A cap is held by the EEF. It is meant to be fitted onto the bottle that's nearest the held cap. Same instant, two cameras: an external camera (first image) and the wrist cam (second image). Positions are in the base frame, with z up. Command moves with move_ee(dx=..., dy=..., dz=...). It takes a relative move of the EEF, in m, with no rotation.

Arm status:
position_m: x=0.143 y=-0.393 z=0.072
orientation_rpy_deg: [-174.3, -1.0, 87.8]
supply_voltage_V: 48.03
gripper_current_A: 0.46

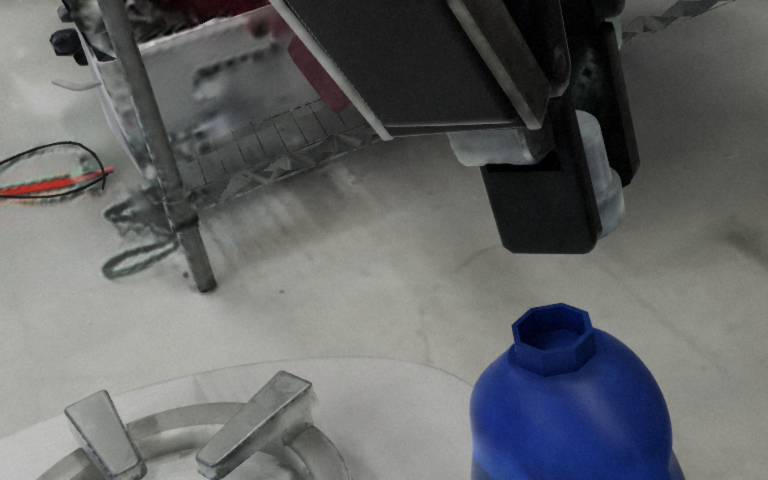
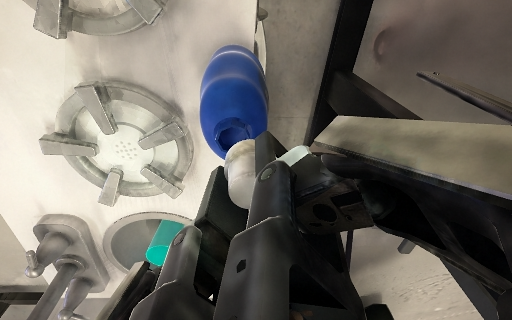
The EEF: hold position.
move_ee(dx=0.000, dy=0.000, dz=0.000)

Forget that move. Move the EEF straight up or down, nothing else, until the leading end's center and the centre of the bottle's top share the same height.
move_ee(dx=0.000, dy=0.000, dz=-0.025)
